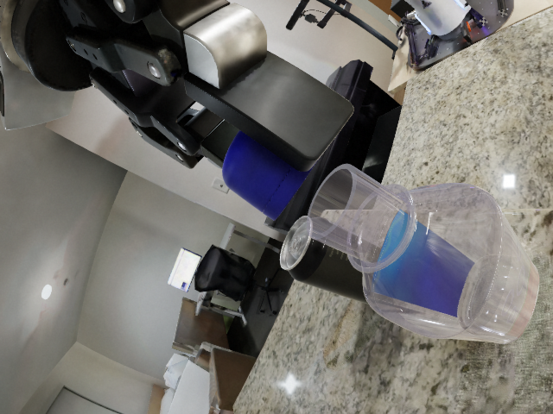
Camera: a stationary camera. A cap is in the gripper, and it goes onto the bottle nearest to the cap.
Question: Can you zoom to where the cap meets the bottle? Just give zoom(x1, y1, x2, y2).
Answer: zoom(190, 100, 420, 330)
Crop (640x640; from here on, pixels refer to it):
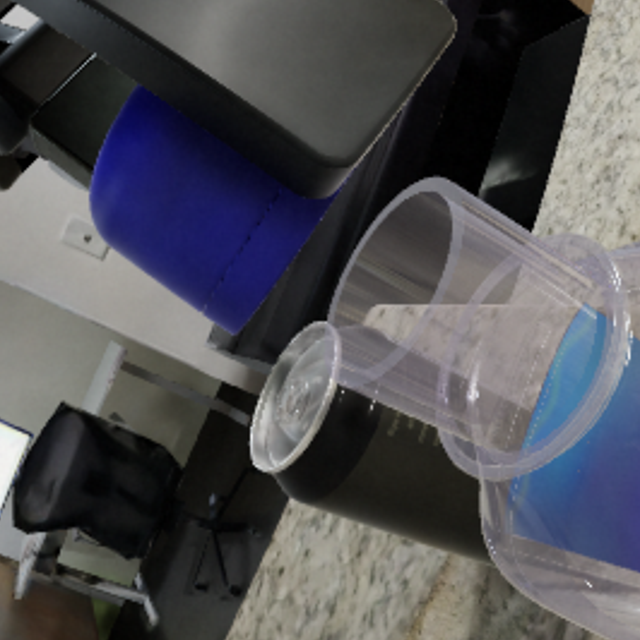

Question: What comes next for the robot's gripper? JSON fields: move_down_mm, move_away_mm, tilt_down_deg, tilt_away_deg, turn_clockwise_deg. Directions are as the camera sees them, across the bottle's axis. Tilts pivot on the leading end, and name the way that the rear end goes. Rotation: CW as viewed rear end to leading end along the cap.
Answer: {"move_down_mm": 2.4, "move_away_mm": -1.1, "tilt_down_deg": 6, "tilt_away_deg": -15, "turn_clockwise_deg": 0}

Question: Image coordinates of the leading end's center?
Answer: [316, 215]

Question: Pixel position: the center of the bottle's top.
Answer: [387, 278]

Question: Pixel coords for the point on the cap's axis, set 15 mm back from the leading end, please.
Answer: [197, 136]

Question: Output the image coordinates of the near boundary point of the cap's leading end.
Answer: [327, 211]

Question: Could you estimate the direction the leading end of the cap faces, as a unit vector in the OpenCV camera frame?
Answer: [0.83, 0.56, 0.01]

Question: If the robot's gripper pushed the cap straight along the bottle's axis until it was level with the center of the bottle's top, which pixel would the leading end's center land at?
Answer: [394, 257]

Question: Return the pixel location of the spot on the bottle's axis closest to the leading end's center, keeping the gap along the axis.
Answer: [308, 237]
